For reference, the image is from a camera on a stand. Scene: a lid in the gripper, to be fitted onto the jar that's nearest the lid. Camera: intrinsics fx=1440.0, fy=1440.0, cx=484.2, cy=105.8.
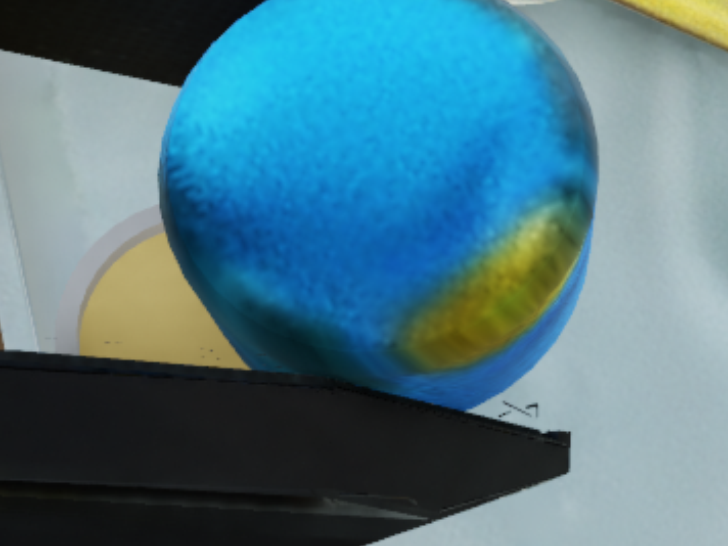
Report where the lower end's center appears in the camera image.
(396, 234)
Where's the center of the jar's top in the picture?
(200, 327)
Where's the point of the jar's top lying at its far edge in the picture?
(214, 196)
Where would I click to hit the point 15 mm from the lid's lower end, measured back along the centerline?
(380, 167)
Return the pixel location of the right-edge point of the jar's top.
(342, 336)
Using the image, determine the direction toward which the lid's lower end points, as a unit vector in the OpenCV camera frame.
[0.03, 0.42, 0.91]
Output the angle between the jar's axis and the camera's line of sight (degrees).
17.0°
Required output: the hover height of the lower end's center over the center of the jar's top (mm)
20 mm
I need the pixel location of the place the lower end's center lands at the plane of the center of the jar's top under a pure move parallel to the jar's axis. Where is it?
(377, 306)
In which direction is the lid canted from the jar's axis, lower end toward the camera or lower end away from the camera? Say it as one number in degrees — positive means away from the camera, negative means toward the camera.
1.1
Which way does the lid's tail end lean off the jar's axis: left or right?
Left
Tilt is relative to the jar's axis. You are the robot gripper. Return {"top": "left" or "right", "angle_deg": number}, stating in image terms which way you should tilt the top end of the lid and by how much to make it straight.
{"top": "right", "angle_deg": 9.8}
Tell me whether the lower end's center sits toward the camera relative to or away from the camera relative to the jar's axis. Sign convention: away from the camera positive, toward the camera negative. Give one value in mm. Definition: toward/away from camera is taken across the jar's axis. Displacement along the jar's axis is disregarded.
3
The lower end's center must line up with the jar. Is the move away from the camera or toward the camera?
Toward
